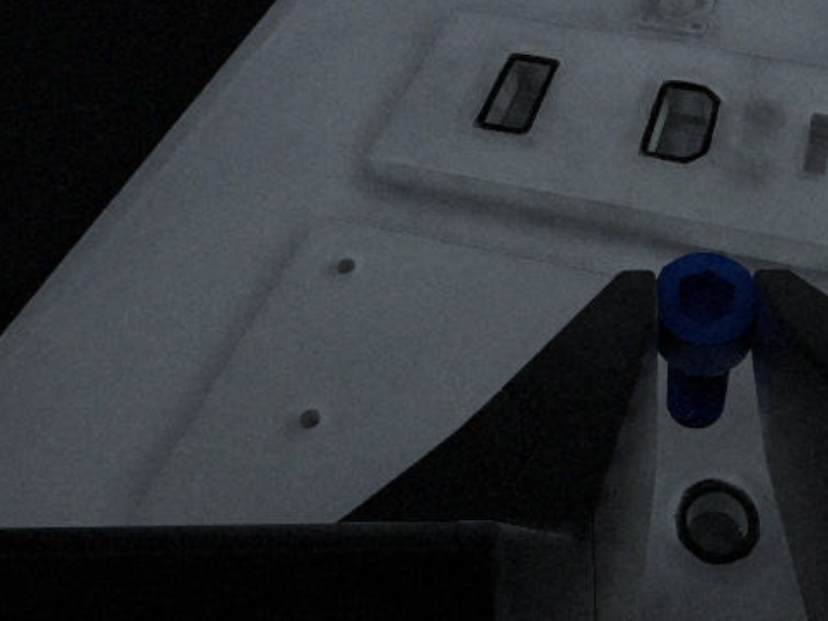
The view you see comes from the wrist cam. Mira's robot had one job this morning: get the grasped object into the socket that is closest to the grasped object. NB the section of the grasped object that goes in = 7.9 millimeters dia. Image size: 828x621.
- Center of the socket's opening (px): (717, 520)
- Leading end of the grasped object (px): (695, 402)
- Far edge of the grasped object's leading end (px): (698, 375)
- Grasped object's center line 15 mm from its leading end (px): (700, 349)
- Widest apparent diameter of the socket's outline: 63 px
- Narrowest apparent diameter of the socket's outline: 60 px
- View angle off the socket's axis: 20°
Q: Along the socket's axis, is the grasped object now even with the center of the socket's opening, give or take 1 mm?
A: No
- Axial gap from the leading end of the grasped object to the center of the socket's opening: 24.1 mm
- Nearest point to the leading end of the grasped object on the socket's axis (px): (726, 453)
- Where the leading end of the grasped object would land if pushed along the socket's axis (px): (690, 473)
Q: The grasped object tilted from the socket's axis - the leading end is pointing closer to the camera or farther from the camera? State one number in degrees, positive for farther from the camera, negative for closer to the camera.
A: 2
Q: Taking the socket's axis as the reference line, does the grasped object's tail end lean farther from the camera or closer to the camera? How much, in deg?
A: 2° closer
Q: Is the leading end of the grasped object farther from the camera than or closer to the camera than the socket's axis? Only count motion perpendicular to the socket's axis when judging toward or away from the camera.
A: Farther
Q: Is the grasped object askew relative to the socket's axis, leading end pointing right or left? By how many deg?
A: 1° left
